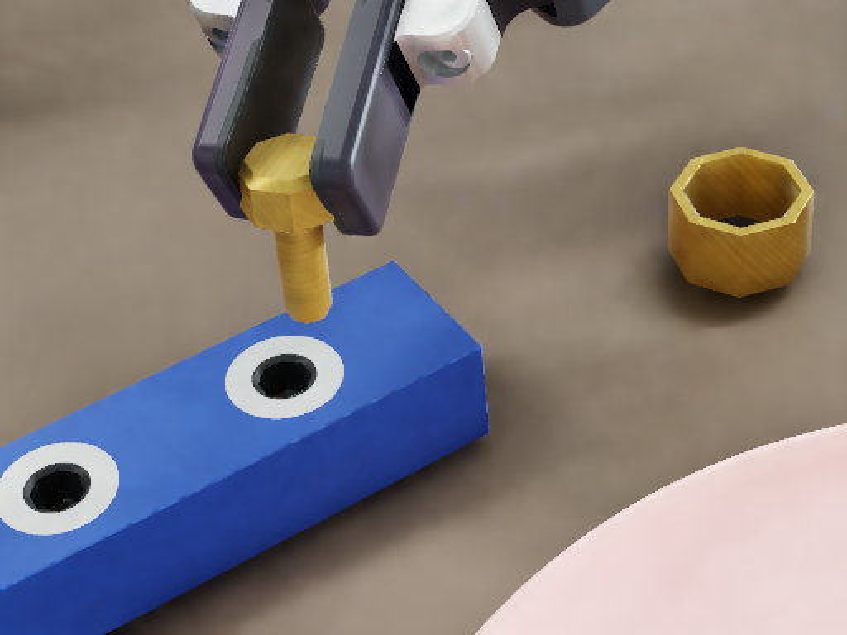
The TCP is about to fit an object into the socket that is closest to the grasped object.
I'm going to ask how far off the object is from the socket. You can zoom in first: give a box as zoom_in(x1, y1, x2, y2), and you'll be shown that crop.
zoom_in(180, 20, 620, 460)
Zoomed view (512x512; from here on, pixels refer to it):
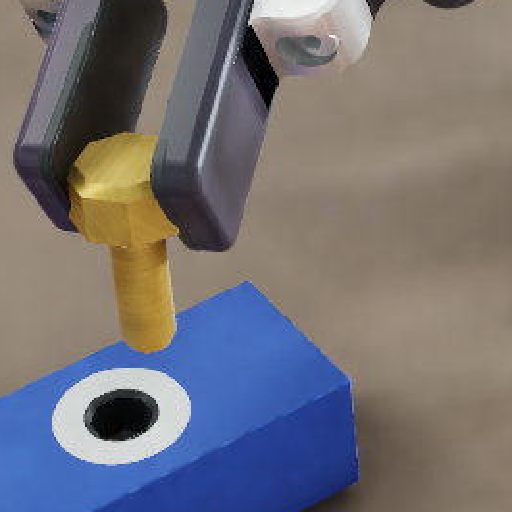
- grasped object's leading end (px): (150, 341)
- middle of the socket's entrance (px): (121, 415)
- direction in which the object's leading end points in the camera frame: [0.07, 0.80, 0.60]
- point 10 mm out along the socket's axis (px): (112, 366)
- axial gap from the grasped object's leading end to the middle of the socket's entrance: 19.4 mm
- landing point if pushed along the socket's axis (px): (166, 438)
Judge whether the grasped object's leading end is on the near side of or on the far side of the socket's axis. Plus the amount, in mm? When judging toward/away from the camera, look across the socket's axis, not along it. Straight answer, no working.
near side, 6.6 mm
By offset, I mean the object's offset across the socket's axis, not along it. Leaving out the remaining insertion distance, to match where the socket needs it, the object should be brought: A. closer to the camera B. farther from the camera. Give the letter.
B
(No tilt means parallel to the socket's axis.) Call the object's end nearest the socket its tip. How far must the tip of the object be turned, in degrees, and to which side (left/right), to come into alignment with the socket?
1.6 degrees, right
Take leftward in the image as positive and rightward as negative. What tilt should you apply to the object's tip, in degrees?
-1.6°
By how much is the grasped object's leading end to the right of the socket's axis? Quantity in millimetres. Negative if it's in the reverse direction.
6.0
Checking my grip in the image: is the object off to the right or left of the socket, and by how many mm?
Right, 6.0 mm
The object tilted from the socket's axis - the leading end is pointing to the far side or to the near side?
near side
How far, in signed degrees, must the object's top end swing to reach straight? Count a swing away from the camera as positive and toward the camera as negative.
-4.8°
